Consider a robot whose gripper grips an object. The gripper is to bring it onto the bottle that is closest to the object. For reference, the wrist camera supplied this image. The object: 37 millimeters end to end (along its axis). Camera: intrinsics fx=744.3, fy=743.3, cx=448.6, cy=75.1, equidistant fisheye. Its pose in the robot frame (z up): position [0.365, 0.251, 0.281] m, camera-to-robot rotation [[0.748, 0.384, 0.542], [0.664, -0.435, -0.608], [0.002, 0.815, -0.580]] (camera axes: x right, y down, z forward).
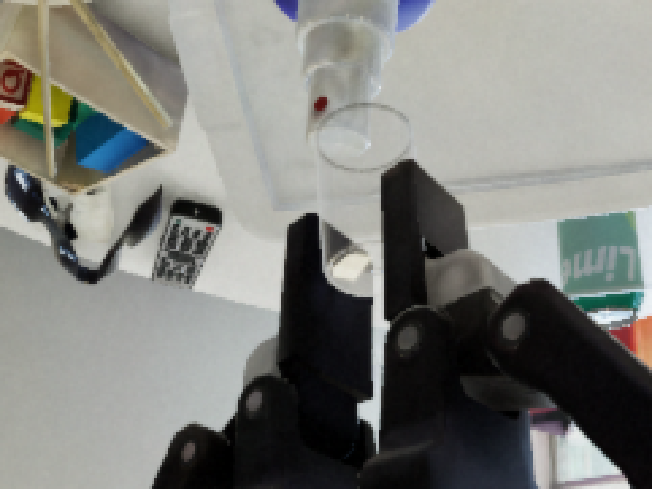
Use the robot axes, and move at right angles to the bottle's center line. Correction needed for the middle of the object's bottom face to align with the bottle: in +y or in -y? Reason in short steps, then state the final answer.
Move right ≈ -6.4 mm, along [0.84, 0.54, 0.00]
Move away from the camera ≈ 11.3 mm, along [0.54, -0.84, 0.00]
y: -6.4 × 0.54 + 11.3 × -0.84 = -12.9 mm
Answer: -y
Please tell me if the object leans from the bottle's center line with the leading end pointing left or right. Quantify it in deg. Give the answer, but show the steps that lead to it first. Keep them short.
Leading end at (364, 138)
30 mm back along its center line: (373, 244)
If it were straight, that would be at (356, 259)
The difference has a component of 15.3 px right
At about 4.8 px/mm, that's 15.3 / 4.8 = 3.2 mm
Its rear end leans asin(3.2 / 30) = 6° that way, so its leading end points left
Answer: left, 6°
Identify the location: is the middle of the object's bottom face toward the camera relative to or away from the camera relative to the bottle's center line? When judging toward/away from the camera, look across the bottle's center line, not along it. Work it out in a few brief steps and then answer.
Leading end at (364, 138), bottle at (337, 143)
Gap along the axis ≈ 4.5 mm
Pushed straight on, it lands at (365, 122)
Its miss has a component of 24.0 px toward the camera
Scale that way ≈ 2.12 px/mm
Offset = 24.0 / 2.12 = 11.3 mm
Answer: toward
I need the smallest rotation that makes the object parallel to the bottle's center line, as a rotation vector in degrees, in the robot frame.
[15, 2, 0]
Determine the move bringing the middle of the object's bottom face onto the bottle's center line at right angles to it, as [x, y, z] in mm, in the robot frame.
[0.8, -13.0, 0.0]
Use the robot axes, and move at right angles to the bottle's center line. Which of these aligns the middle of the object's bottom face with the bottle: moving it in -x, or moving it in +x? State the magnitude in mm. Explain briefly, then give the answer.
Move right ≈ -6.4 mm, along [0.84, 0.54, 0.00]
Move away from the camera ≈ 11.3 mm, along [0.54, -0.84, 0.00]
x: -6.4 × 0.84 + 11.3 × 0.54 = 0.7 mm
Answer: +x, 0.7 mm
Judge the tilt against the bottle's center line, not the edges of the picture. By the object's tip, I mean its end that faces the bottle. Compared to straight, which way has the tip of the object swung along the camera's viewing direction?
Away from the camera
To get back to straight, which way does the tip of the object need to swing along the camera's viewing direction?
Toward the camera
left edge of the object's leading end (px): (314, 138)
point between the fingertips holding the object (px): (372, 210)
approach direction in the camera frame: [0.00, -0.81, 0.58]
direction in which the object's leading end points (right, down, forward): [-0.14, -0.66, 0.74]
